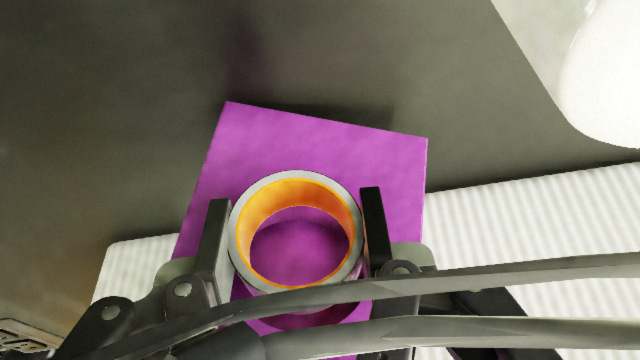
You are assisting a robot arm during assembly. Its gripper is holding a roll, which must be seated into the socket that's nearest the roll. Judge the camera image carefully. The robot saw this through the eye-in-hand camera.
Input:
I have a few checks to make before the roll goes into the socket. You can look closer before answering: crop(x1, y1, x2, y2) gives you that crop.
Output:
crop(120, 70, 410, 360)
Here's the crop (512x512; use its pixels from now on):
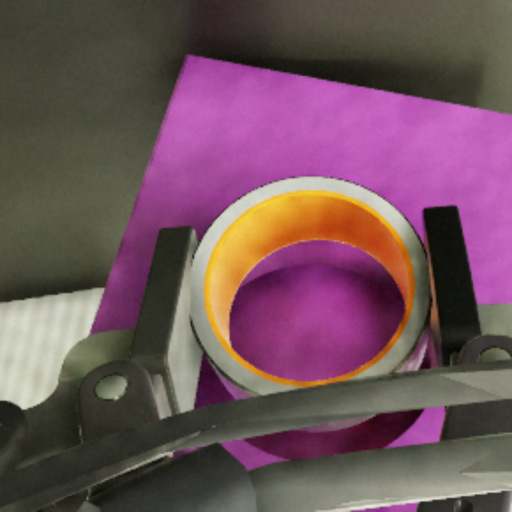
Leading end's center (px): (317, 321)
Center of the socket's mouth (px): (319, 341)
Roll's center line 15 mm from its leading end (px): (315, 297)
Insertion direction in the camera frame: [-0.09, 0.53, 0.84]
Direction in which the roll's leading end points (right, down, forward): [0.00, 0.44, 0.90]
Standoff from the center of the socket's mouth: 3.4 mm
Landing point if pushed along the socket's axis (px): (316, 328)
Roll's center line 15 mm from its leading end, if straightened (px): (322, 290)
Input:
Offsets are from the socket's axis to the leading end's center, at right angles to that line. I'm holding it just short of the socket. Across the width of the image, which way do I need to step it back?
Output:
To the right.
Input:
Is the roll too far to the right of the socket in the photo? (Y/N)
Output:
N
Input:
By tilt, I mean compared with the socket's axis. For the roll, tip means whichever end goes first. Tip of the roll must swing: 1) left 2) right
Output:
1
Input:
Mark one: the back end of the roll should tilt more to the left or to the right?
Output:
right
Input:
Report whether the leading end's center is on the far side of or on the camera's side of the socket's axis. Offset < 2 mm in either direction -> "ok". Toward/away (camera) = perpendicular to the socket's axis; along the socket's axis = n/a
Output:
Far side
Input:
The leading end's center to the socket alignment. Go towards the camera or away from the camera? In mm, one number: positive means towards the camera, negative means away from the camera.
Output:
3.1
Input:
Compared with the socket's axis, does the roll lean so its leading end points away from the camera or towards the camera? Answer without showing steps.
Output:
Away
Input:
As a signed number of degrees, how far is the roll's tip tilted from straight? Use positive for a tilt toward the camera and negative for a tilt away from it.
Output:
-7°
